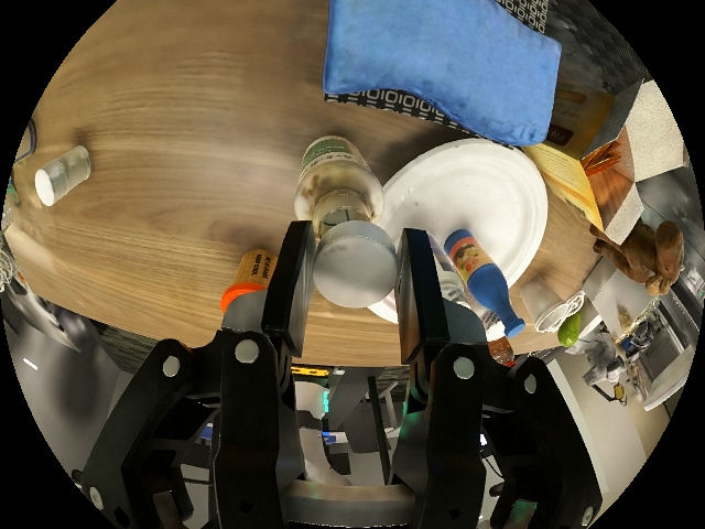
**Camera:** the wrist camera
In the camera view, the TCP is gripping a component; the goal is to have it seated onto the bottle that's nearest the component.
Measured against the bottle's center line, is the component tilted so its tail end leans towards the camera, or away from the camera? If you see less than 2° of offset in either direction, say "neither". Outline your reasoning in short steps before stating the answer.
Leading end at (356, 257)
10 mm back along its center line: (355, 273)
If it were straight, that would be at (360, 277)
The difference has a component of 4.2 px towards the camera
At about 2.34 px/mm, that's 4.2 / 2.34 = 1.8 mm
Its tail end leans asin(1.8 / 10) = 10° that way, so its leading end points away from the camera
So: Towards
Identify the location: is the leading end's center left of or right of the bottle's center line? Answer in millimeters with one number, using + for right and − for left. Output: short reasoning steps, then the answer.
Leading end at (356, 257), bottle at (345, 230)
Gap along the axis ≈ 15.9 mm
Pushed straight on, it lands at (350, 232)
Its miss has a component of 4.8 px right
Scale that way ≈ 2.56 px/mm
Offset = 4.8 / 2.56 = 1.9 mm
So: 1.9
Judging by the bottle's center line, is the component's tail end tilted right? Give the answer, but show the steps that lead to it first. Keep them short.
Leading end at (356, 257)
10 mm back along its center line: (355, 273)
If it were straight, that would be at (360, 277)
The difference has a component of 4.2 px left
At about 3.25 px/mm, that's 4.2 / 3.25 = 1.3 mm
Its tail end leans asin(1.3 / 10) = 7° that way, so its leading end points right
So: No
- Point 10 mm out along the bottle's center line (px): (348, 245)
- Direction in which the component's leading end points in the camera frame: [0.03, -0.52, 0.85]
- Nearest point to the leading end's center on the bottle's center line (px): (350, 256)
